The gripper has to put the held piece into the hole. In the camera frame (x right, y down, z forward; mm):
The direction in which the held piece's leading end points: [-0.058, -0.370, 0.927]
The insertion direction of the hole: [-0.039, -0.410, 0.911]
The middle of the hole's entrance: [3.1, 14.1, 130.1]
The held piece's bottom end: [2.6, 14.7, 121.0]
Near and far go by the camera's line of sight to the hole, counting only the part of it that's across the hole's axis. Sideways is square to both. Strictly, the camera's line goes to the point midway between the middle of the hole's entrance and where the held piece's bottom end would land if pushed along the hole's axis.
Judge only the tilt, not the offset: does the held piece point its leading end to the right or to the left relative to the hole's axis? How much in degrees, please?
1.3 deg left

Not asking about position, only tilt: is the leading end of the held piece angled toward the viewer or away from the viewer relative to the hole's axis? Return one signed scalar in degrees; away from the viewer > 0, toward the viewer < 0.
+2.3

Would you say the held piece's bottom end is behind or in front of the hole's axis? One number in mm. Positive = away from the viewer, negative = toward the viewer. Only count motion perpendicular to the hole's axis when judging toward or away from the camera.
-3.3

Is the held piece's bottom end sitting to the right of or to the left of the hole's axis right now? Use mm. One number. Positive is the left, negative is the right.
+0.5
